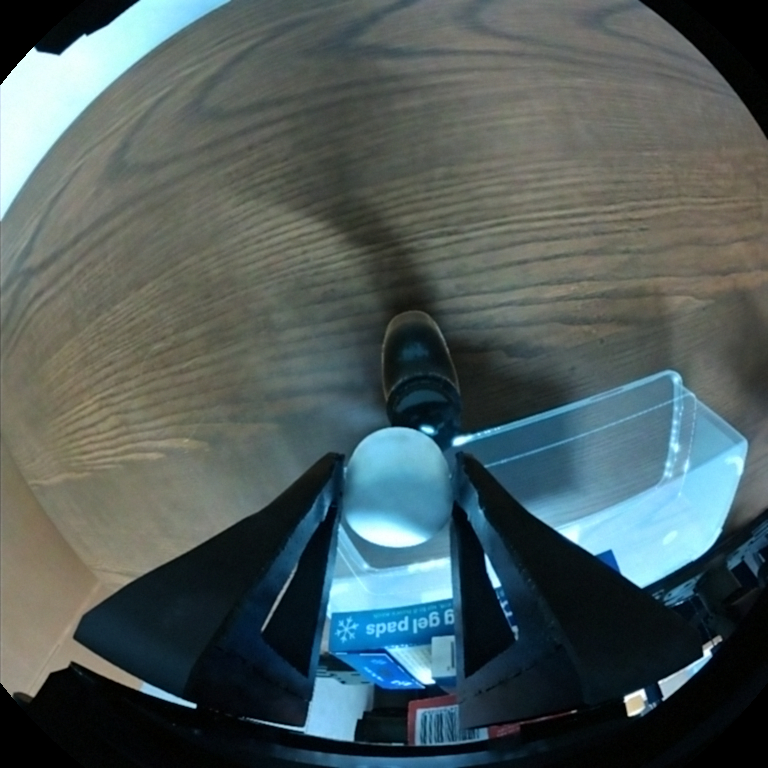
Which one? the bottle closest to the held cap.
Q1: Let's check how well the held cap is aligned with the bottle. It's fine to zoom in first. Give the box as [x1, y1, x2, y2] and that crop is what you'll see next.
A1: [310, 350, 540, 580]
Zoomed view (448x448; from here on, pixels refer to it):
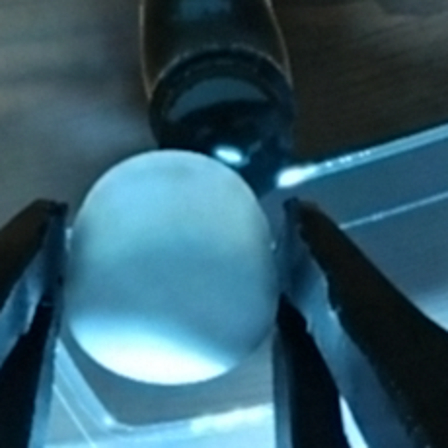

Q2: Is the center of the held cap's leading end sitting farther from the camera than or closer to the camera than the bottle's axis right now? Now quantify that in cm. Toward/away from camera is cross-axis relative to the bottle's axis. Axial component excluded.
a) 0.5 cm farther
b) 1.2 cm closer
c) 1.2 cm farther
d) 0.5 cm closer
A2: a

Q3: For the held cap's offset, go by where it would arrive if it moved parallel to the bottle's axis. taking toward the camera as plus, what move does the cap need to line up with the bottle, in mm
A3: +5 mm
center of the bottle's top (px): (226, 151)
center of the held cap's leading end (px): (170, 228)
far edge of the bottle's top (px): (226, 208)
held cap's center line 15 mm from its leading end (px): (171, 288)
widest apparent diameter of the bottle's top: 136 px
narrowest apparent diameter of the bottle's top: 117 px
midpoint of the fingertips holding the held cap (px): (171, 231)
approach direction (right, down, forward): [0.06, -0.36, 0.93]
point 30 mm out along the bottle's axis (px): (237, 255)
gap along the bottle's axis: 1.6 cm
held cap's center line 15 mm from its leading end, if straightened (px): (168, 288)
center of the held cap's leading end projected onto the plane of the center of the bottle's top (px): (172, 178)
